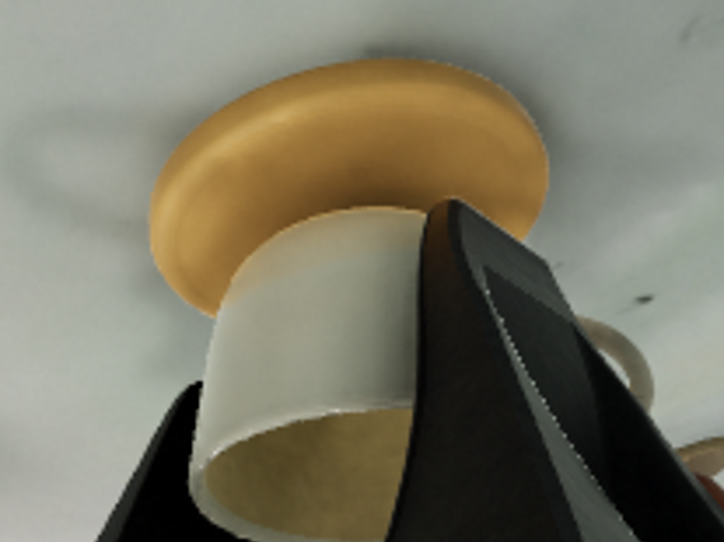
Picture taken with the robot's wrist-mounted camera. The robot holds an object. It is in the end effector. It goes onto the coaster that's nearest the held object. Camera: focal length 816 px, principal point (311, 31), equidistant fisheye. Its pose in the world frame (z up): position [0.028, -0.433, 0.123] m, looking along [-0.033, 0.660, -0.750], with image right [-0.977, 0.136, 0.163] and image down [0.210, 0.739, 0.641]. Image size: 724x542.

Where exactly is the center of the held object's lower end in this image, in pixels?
(367, 289)
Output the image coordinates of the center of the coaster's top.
(356, 232)
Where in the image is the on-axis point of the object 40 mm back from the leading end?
(378, 496)
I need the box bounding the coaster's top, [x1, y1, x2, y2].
[149, 83, 550, 333]
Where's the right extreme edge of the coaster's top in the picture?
(551, 179)
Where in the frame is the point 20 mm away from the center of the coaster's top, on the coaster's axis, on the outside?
(380, 327)
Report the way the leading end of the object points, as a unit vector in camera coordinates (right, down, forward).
[0.00, -0.55, 0.84]
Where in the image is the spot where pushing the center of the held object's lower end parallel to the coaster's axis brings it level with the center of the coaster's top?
(356, 242)
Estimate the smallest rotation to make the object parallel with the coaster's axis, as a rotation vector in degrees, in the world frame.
[-9, -8, 0]
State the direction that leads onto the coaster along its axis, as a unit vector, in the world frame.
[0.00, 0.00, -1.00]
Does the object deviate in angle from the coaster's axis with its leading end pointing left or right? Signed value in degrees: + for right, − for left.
8.1
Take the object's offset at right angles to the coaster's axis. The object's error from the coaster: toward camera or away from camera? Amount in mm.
Away from camera, 3.3 mm.
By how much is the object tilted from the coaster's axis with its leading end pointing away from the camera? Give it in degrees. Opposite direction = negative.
9.0
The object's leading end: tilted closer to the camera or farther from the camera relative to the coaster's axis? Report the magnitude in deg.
farther, 9.0°
